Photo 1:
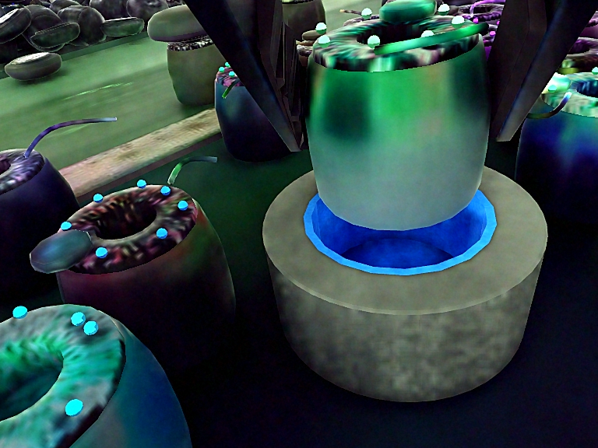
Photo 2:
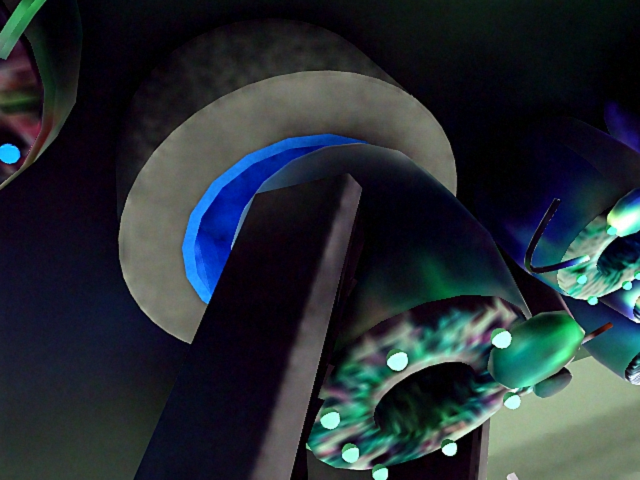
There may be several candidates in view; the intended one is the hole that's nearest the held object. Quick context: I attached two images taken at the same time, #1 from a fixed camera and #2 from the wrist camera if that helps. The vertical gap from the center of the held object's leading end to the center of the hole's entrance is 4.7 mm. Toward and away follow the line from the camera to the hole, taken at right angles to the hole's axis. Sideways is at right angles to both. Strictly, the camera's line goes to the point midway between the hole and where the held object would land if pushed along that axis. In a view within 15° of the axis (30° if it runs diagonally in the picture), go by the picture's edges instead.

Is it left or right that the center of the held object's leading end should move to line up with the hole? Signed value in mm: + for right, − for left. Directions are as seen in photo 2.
-7.5
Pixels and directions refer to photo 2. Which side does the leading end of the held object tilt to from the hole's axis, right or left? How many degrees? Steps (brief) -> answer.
Leading end at [334, 233]
50 mm back along its center line: [435, 417]
If it were straight, that would be at [439, 417]
The difference has a component of 3.6 px left
At about 6.14 px/mm, that's 3.6 / 6.14 = 0.6 mm
Its back end leans asin(0.6 / 50) = 1° that way, so its leading end points right
Answer: Right, 1°
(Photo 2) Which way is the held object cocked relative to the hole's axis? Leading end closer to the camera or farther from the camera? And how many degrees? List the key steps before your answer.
If it were straight, the held object would be seen about 44° from end-on
It's seen about 43° from end-on
Its back end leans 44 - 43 = 1° closer to the camera, so its leading end points farther from the camera
Answer: Farther, 1°
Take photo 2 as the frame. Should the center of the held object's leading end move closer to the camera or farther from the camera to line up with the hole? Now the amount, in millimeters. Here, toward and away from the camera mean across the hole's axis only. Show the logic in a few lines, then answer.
Photo 2: leading end at [334, 233], hole at [304, 242]
Photo 1: leading end at [395, 186], hole at [395, 212]
Let g be the gap along the axis, d the offset away from photo 2's camera, and s the offset to the right in photo 2
s ≈ 7.5 mm
In photo 2 it looks 1.4 mm out along the axis: 0.68 g + 0.73 d - 0.03 s = 1.4
In photo 1 it looks 8.3 mm out along the axis: 0.82 g - 0.15 d + 0.55 s = 8.3
Solving: g = 4.7 mm, d = -2.2 mm
Answer: Farther, 2.2 mm
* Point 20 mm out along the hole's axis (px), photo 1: [396, 155]
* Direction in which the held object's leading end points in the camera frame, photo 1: [0.14, 0.80, 0.58]
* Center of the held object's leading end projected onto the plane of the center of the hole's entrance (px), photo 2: [328, 222]
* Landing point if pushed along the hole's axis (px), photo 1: [395, 198]
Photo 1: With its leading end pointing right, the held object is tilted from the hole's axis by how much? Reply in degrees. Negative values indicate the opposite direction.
+1
